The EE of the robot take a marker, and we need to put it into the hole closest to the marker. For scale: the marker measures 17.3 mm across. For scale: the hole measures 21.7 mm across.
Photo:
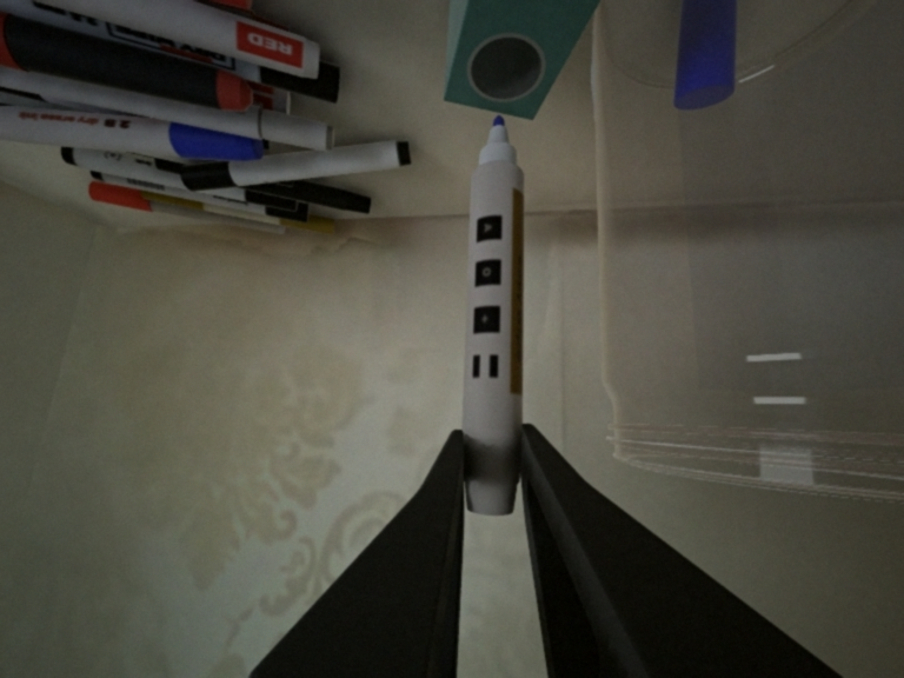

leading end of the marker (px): (498, 116)
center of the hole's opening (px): (505, 70)
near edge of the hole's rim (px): (507, 37)
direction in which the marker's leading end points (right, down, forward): [0.04, -0.98, 0.21]
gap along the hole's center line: 5.6 mm
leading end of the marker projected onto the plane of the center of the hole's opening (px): (499, 102)
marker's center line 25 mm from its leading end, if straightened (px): (496, 181)

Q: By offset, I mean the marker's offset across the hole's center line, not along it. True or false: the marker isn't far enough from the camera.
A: False

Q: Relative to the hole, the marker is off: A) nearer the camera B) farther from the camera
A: B

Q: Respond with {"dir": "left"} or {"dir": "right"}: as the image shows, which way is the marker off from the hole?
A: {"dir": "left"}

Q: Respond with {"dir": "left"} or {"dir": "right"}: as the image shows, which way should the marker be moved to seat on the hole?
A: {"dir": "right"}
